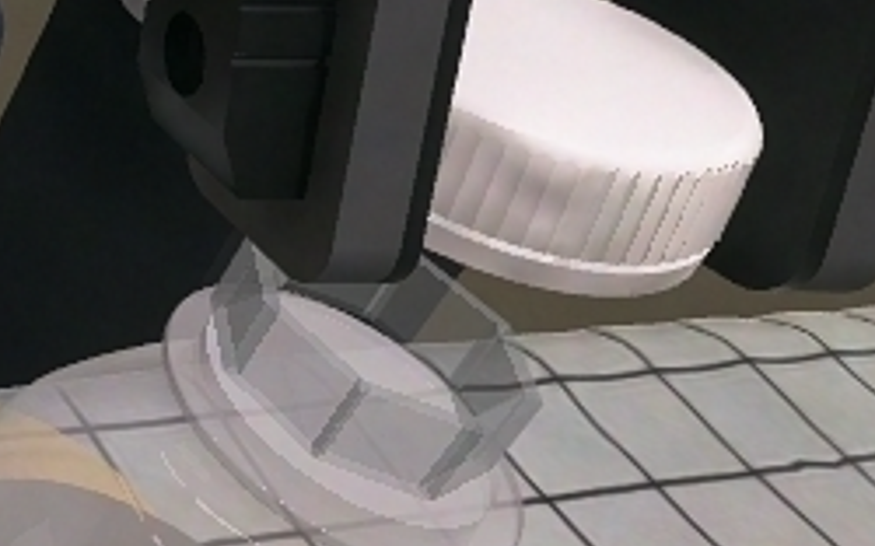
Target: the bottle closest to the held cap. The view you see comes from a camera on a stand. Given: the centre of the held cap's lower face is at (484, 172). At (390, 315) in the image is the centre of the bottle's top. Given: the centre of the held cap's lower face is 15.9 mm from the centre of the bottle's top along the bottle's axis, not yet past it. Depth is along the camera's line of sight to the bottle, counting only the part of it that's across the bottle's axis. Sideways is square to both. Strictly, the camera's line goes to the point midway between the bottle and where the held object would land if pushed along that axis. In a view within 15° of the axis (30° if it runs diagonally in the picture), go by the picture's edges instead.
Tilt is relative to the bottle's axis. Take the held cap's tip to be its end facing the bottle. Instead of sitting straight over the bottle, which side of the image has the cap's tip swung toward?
Right
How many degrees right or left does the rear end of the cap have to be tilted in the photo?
9° right.
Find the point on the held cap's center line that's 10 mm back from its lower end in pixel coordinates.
(527, 68)
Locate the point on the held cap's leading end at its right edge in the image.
(699, 266)
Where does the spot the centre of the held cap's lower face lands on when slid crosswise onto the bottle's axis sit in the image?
(486, 177)
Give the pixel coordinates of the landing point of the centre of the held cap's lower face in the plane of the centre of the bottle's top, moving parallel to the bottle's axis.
(388, 309)
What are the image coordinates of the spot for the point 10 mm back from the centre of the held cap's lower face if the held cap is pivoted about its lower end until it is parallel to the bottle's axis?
(551, 75)
